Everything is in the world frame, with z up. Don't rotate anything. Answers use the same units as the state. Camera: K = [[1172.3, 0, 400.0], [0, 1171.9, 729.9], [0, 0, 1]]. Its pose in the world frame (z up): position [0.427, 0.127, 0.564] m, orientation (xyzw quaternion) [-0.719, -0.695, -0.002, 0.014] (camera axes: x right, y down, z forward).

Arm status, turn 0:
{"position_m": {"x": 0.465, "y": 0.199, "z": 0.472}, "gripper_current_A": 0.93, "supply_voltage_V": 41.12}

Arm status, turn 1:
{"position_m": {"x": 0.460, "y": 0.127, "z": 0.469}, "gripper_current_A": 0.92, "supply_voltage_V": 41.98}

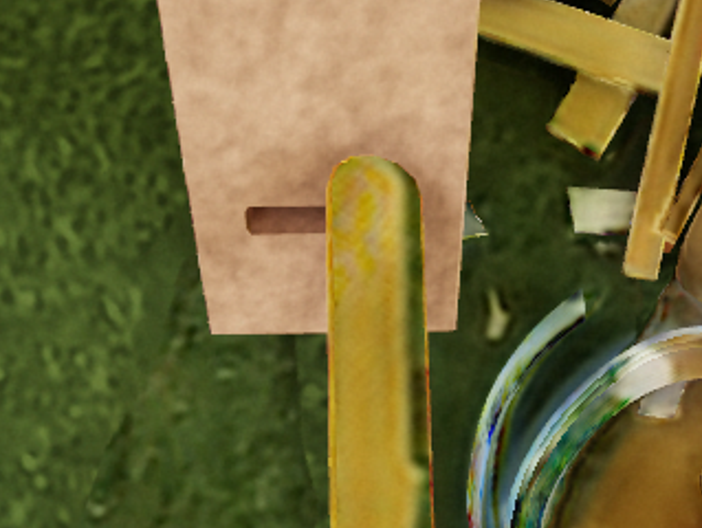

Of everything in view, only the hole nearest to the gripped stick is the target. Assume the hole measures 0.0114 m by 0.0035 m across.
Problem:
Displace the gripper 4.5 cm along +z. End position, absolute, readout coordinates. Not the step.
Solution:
{"x": 0.460, "y": 0.127, "z": 0.514}
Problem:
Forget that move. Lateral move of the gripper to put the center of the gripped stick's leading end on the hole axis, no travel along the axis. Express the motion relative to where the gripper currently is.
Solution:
{"x": 0.004, "y": -0.008, "z": -0.008}
